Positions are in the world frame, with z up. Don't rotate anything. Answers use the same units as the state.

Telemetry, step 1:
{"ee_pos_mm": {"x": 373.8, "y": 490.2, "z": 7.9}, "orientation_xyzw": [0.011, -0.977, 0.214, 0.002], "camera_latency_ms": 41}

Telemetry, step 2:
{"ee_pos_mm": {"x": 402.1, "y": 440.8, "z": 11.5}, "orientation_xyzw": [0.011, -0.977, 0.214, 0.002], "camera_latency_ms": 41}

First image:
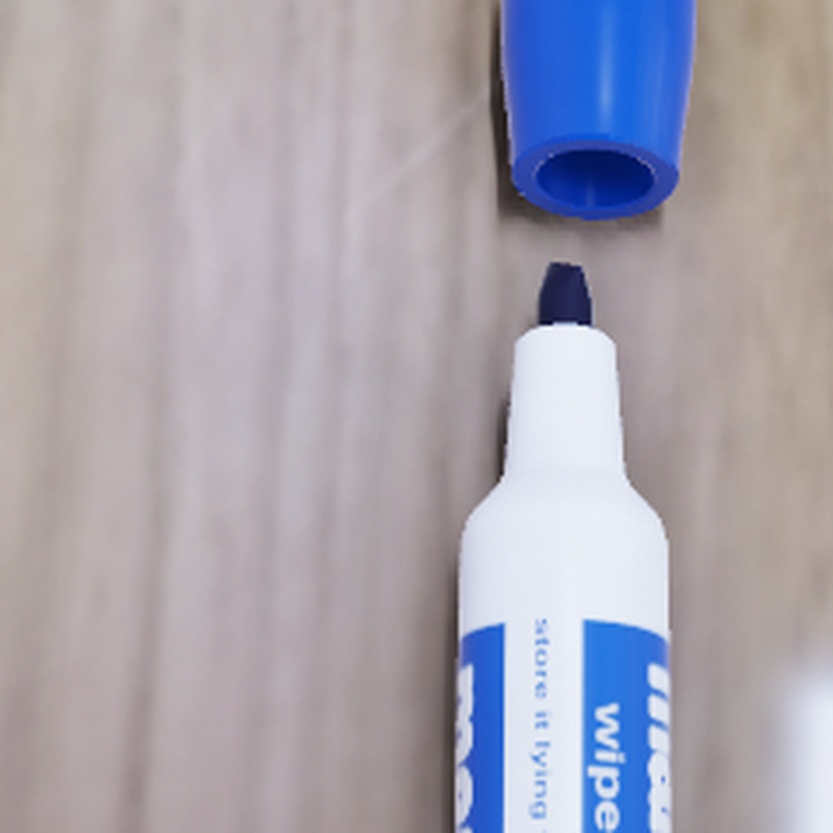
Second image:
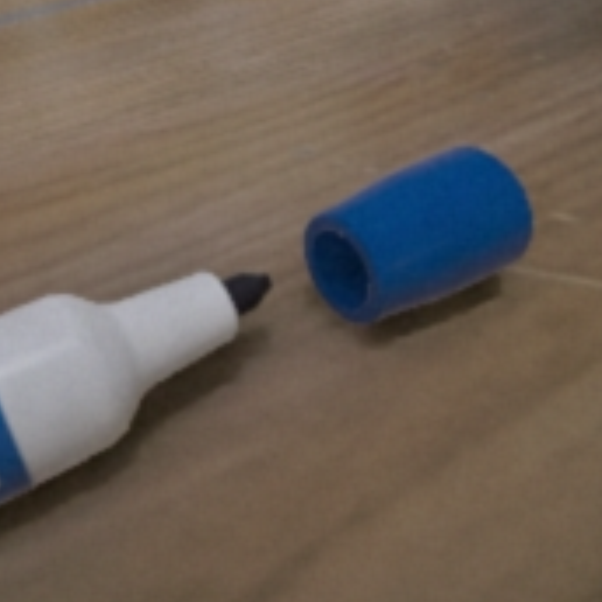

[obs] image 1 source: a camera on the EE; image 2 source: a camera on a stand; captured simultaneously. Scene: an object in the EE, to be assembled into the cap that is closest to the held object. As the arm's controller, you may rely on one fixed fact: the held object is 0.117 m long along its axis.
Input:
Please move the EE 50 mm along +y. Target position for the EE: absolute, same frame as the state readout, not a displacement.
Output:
{"x": 402.1, "y": 490.8, "z": 11.5}
